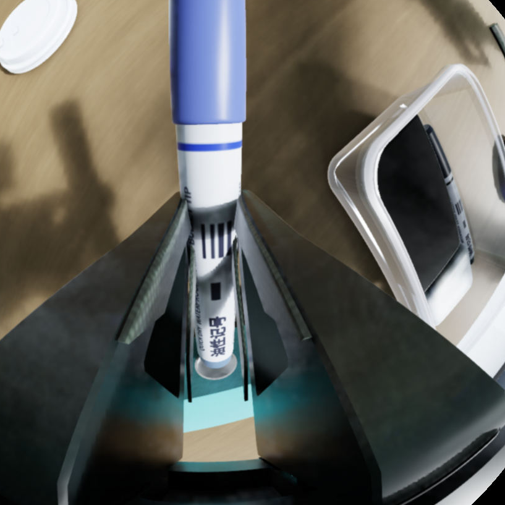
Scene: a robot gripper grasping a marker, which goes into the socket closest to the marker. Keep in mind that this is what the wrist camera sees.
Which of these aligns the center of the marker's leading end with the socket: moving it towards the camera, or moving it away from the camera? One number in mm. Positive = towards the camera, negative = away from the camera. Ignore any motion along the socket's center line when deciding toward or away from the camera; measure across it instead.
3
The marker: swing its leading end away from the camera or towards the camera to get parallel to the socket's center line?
Towards
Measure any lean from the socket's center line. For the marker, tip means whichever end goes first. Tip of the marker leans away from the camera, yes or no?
Yes
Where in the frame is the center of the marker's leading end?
(215, 357)
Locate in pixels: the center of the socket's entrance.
(215, 363)
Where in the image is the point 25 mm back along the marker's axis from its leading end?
(214, 326)
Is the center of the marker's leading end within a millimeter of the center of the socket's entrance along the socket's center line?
Yes
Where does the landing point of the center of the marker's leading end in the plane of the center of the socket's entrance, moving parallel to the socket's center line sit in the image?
(215, 358)
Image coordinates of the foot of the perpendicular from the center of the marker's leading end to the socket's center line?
(215, 362)
